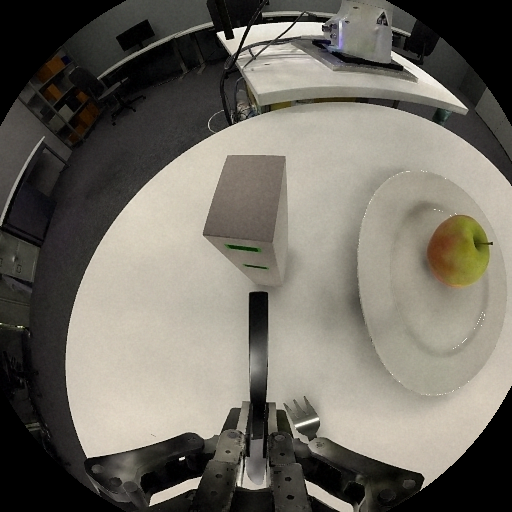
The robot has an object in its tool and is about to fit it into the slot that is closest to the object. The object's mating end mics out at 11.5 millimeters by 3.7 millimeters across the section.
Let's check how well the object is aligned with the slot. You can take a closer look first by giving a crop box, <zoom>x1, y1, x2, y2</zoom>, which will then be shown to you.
<zoom>210, 260, 340, 390</zoom>
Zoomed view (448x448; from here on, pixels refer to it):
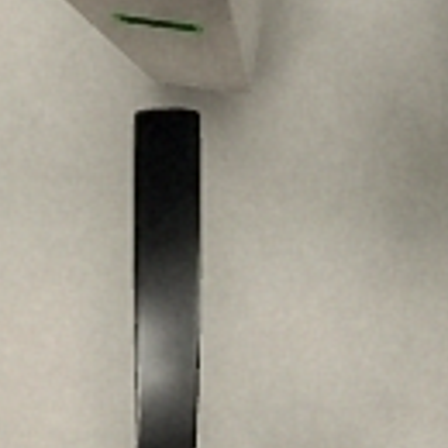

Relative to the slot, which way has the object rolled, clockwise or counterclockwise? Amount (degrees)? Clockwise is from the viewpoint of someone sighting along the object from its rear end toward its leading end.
Clockwise, 21°

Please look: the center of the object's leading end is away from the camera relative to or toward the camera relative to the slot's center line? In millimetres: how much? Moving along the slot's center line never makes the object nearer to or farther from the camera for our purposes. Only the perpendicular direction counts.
Hard to tell from this view: somewhere between 3 mm toward and 10 mm away. A closer look or another angle would help.

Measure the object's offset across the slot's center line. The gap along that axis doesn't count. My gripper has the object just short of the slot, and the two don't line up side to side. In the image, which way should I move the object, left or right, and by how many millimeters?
Left, 4 mm

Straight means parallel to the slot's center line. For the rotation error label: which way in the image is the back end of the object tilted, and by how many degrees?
Right, 10°

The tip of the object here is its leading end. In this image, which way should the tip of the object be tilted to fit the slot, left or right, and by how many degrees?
Right, 10 degrees

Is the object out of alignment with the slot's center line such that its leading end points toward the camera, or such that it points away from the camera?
Toward
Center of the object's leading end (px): (167, 109)
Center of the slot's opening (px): (157, 23)
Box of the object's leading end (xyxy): [132, 107, 201, 110]
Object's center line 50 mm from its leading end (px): (164, 377)
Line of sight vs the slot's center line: 78°
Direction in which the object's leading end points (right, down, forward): [0.01, -1.00, 0.06]
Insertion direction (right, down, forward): [0.17, -0.95, 0.26]
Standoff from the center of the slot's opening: 14 mm
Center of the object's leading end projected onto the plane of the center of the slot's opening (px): (180, 30)
